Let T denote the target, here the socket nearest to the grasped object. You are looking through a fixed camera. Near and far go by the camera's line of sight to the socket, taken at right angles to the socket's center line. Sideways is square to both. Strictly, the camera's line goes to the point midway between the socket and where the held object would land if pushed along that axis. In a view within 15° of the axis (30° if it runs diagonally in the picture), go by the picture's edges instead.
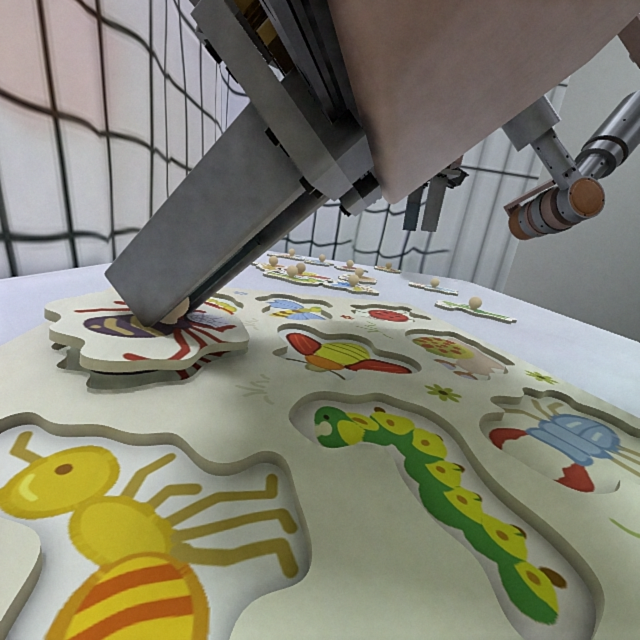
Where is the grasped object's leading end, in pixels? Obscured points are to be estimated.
(159, 329)
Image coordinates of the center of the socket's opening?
(161, 345)
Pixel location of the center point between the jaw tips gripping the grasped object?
(152, 294)
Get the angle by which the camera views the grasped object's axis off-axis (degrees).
66.1
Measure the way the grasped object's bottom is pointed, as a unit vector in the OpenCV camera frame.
[-0.28, 0.92, 0.28]
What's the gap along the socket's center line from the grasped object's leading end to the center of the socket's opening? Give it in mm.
7.7 mm
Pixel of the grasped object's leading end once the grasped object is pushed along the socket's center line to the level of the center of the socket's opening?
(159, 349)
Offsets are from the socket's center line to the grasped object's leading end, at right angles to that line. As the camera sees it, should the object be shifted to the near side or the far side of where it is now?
the far side
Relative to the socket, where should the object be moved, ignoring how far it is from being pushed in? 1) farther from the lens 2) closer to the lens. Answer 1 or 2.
1
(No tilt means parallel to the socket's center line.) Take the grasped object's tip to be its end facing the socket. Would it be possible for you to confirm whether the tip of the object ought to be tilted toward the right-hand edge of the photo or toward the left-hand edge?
It ought to be tilted toward the right-hand edge.
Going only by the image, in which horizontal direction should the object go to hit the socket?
Rightward
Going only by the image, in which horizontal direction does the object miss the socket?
Leftward
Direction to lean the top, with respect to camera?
Away from the camera.
